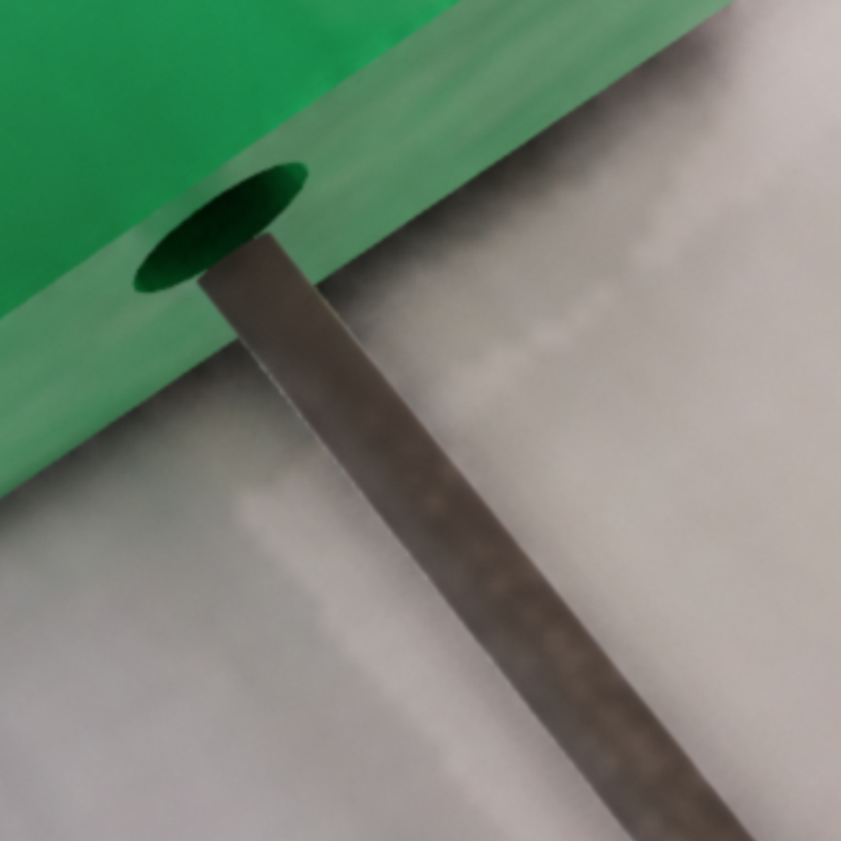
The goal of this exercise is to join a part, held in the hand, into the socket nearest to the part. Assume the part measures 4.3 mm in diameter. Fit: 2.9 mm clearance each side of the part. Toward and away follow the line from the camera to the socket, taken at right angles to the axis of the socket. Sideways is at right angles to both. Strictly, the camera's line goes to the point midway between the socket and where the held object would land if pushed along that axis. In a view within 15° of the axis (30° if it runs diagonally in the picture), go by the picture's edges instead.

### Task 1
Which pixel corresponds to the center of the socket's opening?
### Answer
(220, 228)

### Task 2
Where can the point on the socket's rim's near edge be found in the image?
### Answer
(201, 206)

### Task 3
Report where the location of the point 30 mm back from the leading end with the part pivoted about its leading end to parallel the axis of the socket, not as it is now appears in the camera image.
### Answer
(657, 770)

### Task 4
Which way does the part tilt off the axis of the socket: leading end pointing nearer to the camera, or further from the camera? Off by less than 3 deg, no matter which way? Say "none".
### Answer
nearer

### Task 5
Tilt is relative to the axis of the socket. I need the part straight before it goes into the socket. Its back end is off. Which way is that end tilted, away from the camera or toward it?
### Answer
Away from the camera.

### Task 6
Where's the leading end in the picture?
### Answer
(233, 257)

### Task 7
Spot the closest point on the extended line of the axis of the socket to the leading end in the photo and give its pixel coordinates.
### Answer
(238, 250)

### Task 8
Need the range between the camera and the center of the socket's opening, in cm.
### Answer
14.4 cm

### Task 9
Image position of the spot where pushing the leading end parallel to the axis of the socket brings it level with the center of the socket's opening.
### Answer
(215, 236)

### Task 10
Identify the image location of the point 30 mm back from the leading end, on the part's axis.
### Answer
(642, 776)

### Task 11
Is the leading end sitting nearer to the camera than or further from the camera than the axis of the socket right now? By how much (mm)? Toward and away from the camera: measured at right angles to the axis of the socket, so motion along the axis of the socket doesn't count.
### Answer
further, 0.6 mm
